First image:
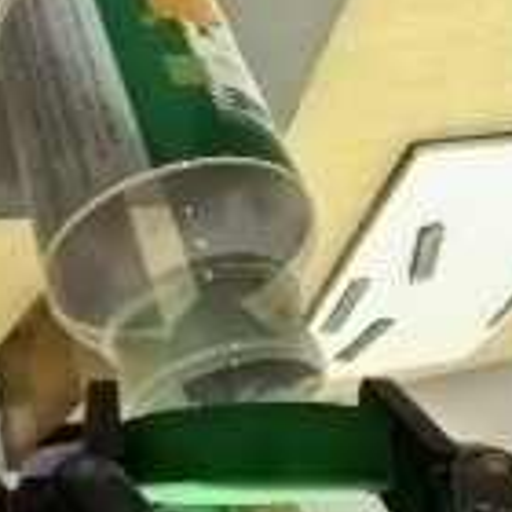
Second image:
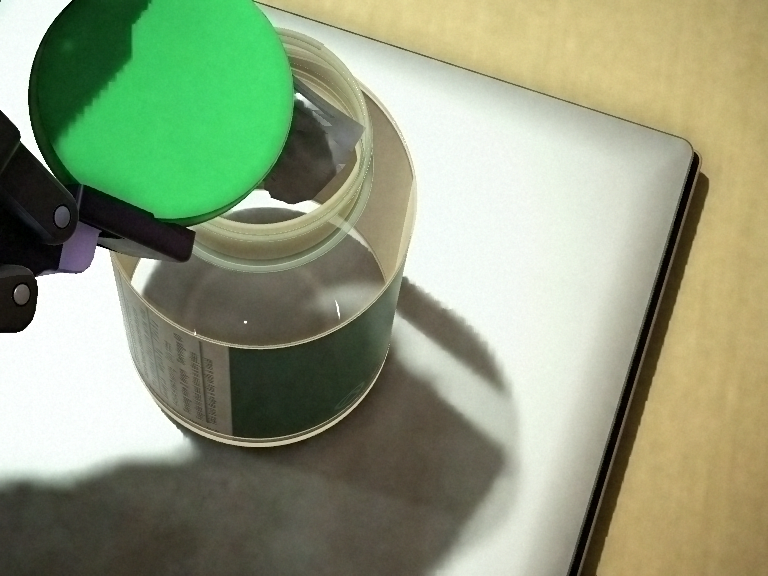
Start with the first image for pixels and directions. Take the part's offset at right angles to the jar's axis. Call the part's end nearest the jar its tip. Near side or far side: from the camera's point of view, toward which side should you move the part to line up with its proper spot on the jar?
Far side
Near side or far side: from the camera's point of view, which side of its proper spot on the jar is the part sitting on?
Near side
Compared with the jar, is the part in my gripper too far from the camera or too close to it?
It's too close to the camera.
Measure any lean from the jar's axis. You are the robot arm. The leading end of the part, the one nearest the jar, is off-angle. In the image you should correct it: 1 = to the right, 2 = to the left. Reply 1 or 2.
2
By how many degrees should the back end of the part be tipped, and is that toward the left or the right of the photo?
14°, toward the right.
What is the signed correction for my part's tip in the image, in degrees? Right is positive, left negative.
-14°
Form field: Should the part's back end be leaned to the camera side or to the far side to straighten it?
The back end should be leaned 9° to the camera side.
